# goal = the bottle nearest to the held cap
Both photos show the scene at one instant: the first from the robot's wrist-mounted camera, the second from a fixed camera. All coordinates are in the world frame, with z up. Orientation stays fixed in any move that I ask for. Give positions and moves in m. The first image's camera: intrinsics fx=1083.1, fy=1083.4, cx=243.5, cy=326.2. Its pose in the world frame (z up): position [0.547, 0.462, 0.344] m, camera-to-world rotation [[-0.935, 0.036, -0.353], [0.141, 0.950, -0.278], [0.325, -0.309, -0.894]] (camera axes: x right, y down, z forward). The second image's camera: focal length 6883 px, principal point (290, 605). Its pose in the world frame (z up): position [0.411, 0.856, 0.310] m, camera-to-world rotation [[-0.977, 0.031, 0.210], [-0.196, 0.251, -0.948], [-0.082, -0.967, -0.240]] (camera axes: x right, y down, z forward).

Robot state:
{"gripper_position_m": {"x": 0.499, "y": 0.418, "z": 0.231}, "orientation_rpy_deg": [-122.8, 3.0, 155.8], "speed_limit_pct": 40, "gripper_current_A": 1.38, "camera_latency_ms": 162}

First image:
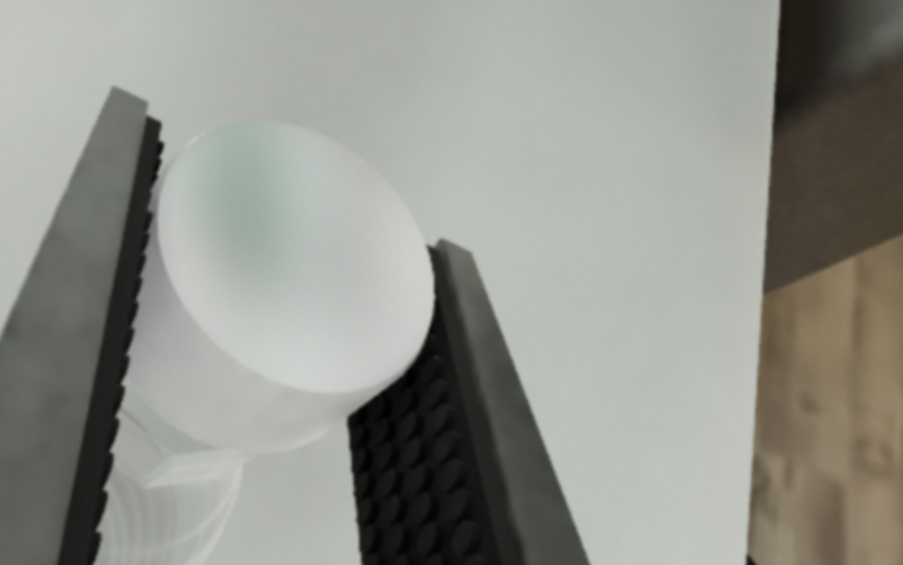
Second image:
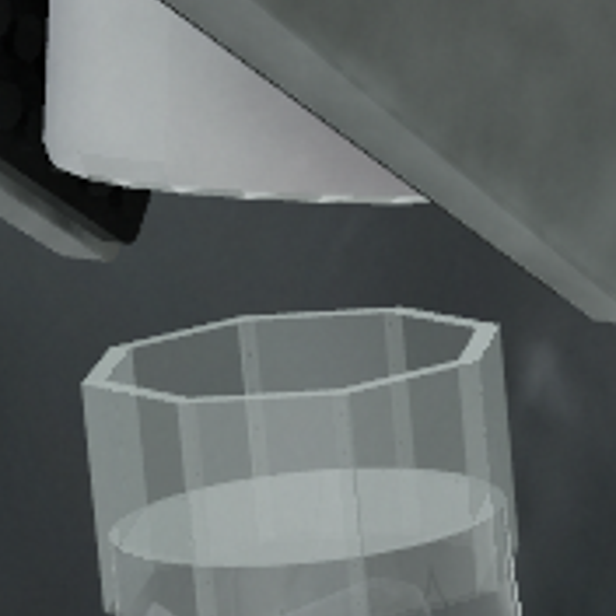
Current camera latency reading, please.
162 ms
